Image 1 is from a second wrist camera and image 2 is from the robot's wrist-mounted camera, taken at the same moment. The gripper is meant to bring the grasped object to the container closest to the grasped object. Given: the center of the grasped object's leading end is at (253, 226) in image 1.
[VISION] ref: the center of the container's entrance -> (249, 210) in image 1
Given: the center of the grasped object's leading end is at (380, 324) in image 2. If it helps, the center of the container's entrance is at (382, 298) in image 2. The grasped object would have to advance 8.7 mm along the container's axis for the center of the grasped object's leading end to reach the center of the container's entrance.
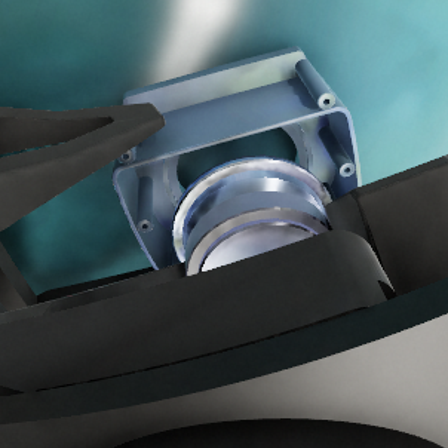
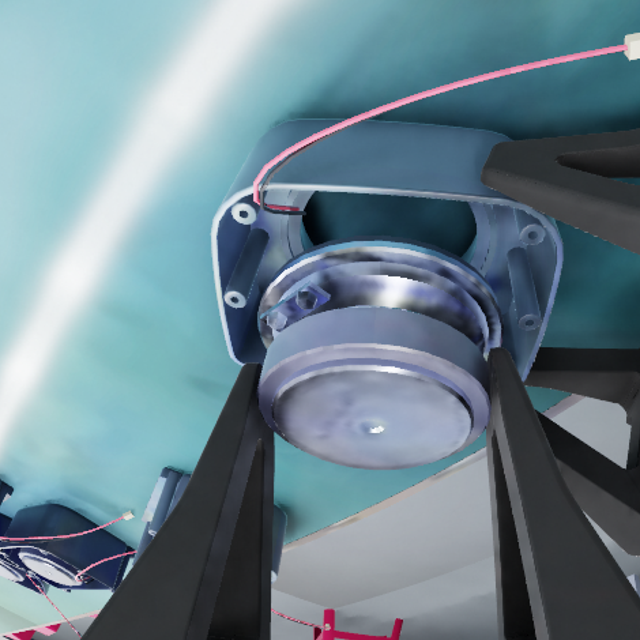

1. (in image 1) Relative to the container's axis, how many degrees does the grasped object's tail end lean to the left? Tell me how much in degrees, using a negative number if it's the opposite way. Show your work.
Leading end at (253, 226)
10 mm back along its center line: (258, 245)
If it were straight, that would be at (258, 247)
The difference has a component of 0.3 px to the left
At about 3.26 px/mm, that's 0.3 / 3.26 = 0.1 mm
Its tail end leans asin(0.1 / 10) = 1° that way, so its leading end points to the right
Final answer: 1
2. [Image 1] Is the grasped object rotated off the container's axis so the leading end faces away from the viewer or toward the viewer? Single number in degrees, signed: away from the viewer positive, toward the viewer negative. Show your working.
Leading end at (253, 226)
10 mm back along its center line: (258, 245)
If it were straight, that would be at (258, 247)
The difference has a component of 1.9 px toward the viewer
At about 2.38 px/mm, that's 1.9 / 2.38 = 0.8 mm
Its tail end leans asin(0.8 / 10) = 5° that way, so its leading end points away from the viewer
Final answer: 5
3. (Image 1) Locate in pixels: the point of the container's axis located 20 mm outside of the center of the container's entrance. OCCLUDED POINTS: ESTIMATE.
(259, 249)
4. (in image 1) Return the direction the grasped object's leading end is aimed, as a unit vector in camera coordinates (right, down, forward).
[-0.21, -0.39, 0.90]
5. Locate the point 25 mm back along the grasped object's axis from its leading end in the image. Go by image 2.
(372, 422)
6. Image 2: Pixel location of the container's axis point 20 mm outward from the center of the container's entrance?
(376, 363)
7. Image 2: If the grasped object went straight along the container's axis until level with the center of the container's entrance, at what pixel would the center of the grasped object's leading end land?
(383, 298)
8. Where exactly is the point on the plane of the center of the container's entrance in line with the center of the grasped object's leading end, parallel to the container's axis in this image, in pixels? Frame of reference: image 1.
(249, 210)
